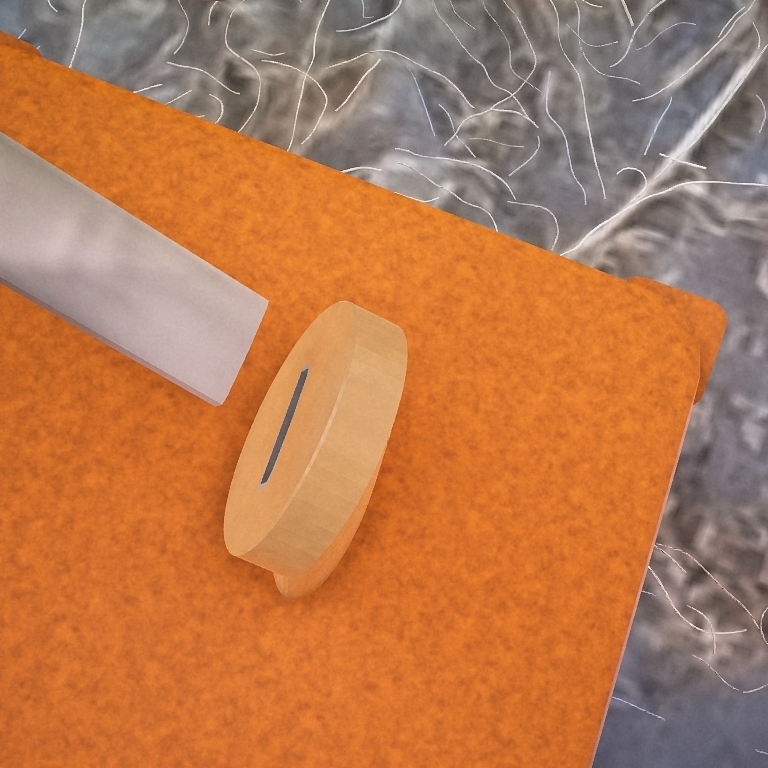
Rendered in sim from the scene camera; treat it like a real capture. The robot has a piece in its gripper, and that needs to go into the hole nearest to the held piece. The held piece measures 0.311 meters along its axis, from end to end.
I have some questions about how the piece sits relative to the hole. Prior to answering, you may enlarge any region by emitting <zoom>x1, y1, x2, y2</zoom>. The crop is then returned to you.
<zoom>0, 170, 440, 610</zoom>
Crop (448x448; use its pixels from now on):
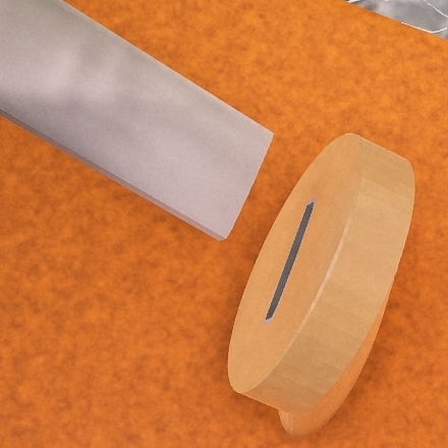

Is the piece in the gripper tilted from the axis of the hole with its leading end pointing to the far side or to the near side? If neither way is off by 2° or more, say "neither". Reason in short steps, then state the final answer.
If it were straight, the piece would be seen about 78° from end-on
It's seen about 72° from end-on
Its back end leans 78 - 72 = 6° to the near side, so its leading end points to the far side
So: far side

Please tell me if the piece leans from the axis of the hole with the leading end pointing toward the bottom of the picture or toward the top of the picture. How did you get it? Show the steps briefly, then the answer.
Leading end at (248, 186)
50 mm back along its center line: (59, 69)
If it were straight, that would be at (44, 90)
The difference has a component of 24.5 px toward the top of the picture
At about 4.61 px/mm, that's 24.5 / 4.61 = 5.3 mm
Its back end leans asin(5.3 / 50) = 6° that way, so its leading end points toward the bottom of the picture
So: down

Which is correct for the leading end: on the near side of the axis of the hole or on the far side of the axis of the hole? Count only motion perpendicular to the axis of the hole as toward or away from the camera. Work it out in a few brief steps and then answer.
Leading end at (248, 186), hole at (291, 259)
Gap along the axis ≈ 15.5 mm
Pushed straight in, it lands at (308, 214)
Its miss has a component of 3.8 px to the far side
Scale that way ≈ 1.07 px/mm
Offset = 3.8 / 1.07 = 3.6 mm
So: far side

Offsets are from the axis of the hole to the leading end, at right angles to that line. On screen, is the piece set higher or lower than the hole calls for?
higher

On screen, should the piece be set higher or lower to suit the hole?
lower
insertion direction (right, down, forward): [0.86, 0.41, 0.30]
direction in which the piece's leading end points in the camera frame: [0.77, 0.49, 0.41]
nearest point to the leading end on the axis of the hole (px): (230, 232)
